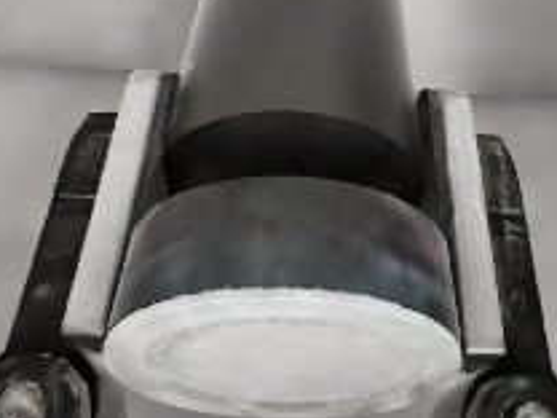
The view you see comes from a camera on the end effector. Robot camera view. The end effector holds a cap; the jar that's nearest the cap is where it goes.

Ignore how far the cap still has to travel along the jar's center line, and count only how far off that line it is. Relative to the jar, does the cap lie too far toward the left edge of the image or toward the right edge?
It lies too far toward the right edge.

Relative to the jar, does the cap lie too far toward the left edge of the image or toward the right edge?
It lies too far toward the right edge.

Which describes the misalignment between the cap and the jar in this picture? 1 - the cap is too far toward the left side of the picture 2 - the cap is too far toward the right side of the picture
2

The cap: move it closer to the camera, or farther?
Farther

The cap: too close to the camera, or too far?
Too close

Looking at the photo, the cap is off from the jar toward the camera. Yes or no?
Yes
